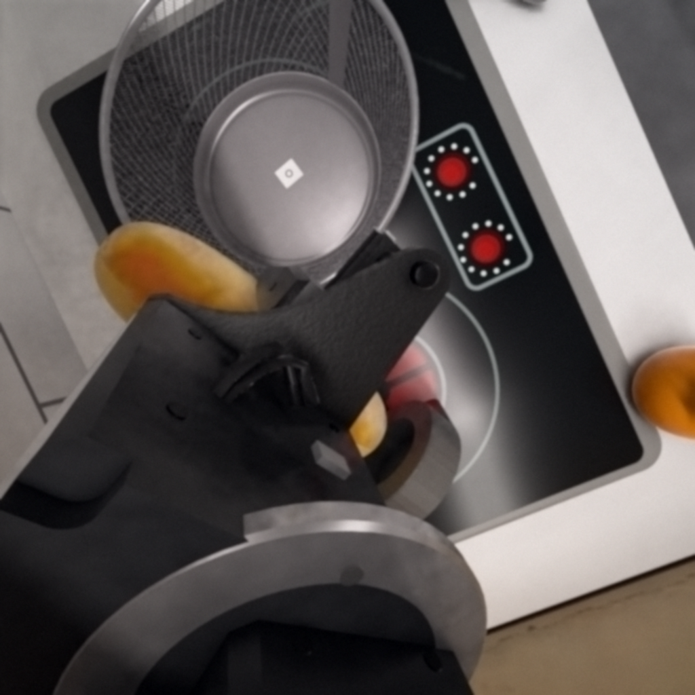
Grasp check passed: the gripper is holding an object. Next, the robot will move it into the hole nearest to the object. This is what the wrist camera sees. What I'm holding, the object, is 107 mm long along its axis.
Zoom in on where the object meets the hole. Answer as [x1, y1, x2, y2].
[90, 220, 520, 650]
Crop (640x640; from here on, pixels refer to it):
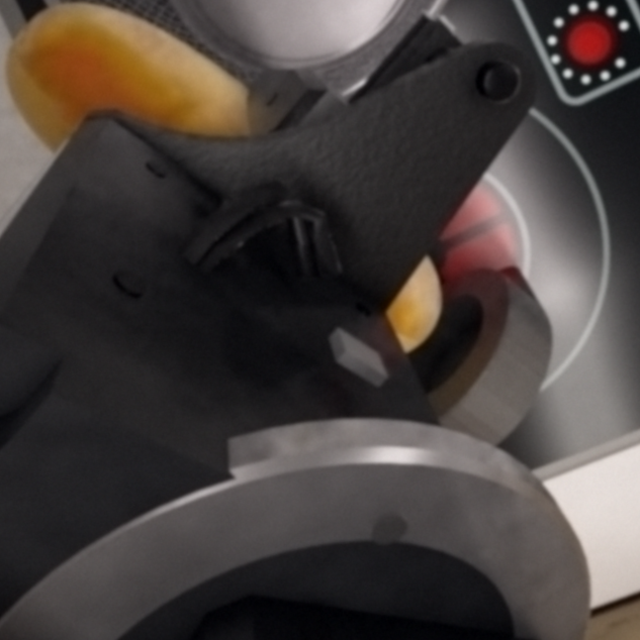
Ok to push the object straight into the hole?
Yes. It's lined up and straight, so slide it straight in.
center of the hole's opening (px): (439, 343)
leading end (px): (423, 328)
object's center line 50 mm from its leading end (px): (260, 205)
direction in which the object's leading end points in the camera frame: [0.74, 0.61, 0.28]
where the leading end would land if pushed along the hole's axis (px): (441, 342)
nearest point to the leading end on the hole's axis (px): (422, 329)
